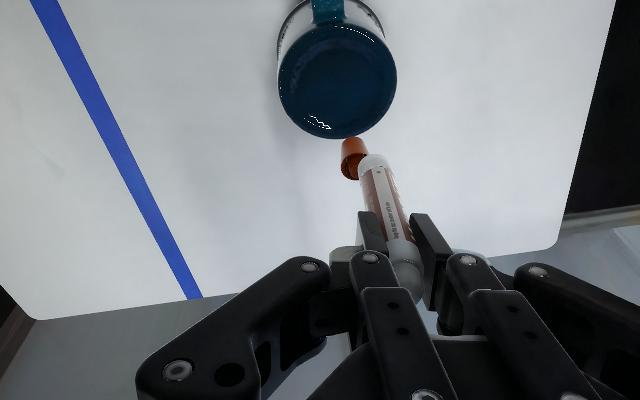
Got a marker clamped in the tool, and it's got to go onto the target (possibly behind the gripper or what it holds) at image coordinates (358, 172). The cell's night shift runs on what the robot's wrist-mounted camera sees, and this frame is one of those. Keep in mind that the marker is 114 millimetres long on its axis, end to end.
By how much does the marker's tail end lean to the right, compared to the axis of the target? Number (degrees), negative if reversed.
0
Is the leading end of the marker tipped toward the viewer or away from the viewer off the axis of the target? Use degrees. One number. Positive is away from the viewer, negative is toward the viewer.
8
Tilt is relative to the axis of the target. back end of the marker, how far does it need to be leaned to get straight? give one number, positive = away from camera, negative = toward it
+8°
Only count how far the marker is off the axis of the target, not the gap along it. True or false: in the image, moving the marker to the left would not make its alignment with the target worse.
True
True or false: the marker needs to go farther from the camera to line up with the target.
True
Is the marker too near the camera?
Yes
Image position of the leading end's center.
[373, 168]
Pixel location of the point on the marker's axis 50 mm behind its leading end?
[386, 215]
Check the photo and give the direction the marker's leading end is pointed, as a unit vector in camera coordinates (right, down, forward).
[0.01, -0.48, 0.88]
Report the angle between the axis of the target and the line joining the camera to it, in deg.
33°
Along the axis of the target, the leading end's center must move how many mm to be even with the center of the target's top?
2.4 mm
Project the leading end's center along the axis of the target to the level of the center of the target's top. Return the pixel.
[373, 166]
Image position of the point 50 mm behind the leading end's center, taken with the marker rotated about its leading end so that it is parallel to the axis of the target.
[389, 228]
